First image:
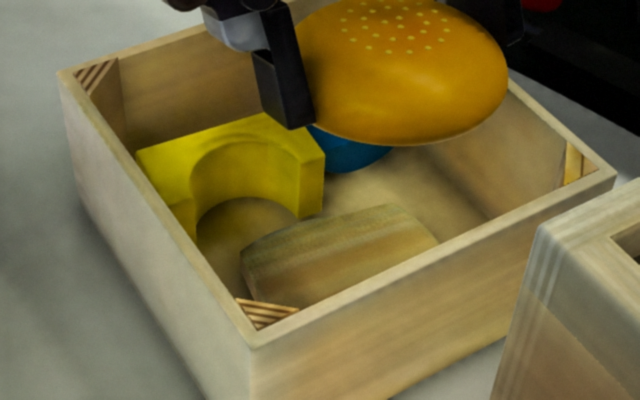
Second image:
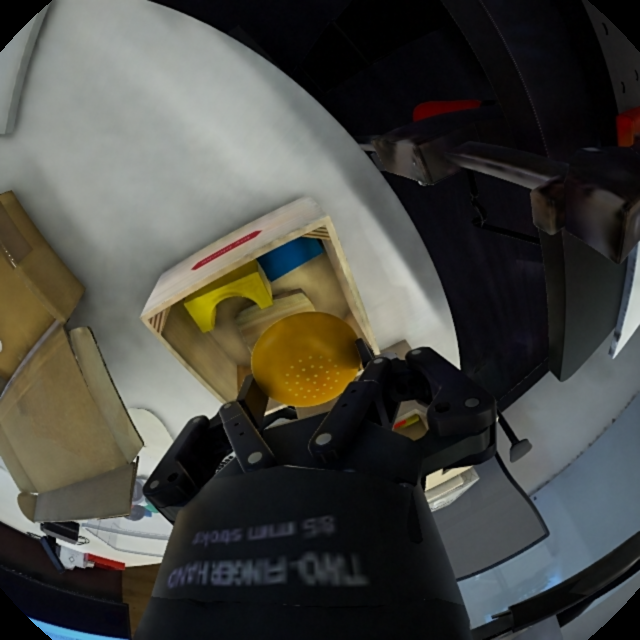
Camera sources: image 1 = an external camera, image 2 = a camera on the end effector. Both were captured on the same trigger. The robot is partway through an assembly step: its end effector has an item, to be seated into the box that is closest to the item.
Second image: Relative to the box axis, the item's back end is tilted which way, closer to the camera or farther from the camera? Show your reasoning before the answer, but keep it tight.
If it were straight, the item would be seen about 44° from end-on
It's seen about 38° from end-on
Its back end leans 44 - 38 = 6° closer to the camera, so its leading end points farther from the camera
So: closer

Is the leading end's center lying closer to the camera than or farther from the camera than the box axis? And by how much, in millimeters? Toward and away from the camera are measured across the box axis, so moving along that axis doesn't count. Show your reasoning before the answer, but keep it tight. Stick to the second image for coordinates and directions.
The second image: leading end at (306, 358), box at (274, 345)
The first image: leading end at (390, 82), box at (327, 120)
Let g be the gap along the axis, d the offset away from the second image's camera, and s the offset to the right in the second image
s ≈ 18.6 mm
In the second image it looks 11.6 mm out along the axis: 0.65 g + 0.76 d - 0.06 s = 11.6
In the first image it looks 12.8 mm out along the axis: 0.75 g - 0.63 d + 0.21 s = 12.8
Solving: g = 15.1 mm, d = 3.8 mm
So: farther, 3.8 mm

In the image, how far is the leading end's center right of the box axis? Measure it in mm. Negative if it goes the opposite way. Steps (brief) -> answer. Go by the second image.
Leading end at (306, 358), box at (274, 345)
Gap along the axis ≈ 15.0 mm
Pushed straight in, it lands at (302, 343)
Its miss has a component of 27.2 px right
Scale that way ≈ 1.46 px/mm
Offset = 27.2 / 1.46 = 18.6 mm
So: 18.6
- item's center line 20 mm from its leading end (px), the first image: (394, 26)
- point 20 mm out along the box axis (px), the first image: (330, 71)
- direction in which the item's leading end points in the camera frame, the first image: [-0.02, 0.77, 0.63]
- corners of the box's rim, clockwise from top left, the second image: (146, 319), (325, 224), (378, 362), (245, 420)
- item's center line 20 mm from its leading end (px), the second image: (312, 377)
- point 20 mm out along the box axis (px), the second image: (278, 365)
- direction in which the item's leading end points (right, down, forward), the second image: [-0.22, -0.47, 0.85]
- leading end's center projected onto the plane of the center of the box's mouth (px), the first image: (386, 119)
